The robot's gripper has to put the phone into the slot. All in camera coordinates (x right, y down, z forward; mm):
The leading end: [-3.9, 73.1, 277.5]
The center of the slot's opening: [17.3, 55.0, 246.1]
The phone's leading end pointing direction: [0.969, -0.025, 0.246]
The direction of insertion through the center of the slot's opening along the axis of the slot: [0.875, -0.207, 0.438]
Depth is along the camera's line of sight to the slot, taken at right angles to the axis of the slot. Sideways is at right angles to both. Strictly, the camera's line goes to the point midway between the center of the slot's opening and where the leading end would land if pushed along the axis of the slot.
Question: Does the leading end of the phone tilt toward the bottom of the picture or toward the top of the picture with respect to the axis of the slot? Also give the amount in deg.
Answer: Down, 14.1°
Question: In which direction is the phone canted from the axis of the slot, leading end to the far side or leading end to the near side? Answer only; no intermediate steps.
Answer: Near side
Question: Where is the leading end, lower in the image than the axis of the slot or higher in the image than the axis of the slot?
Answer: Lower
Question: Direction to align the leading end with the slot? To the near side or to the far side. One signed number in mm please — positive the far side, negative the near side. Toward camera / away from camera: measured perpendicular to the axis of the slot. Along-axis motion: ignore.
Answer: -41
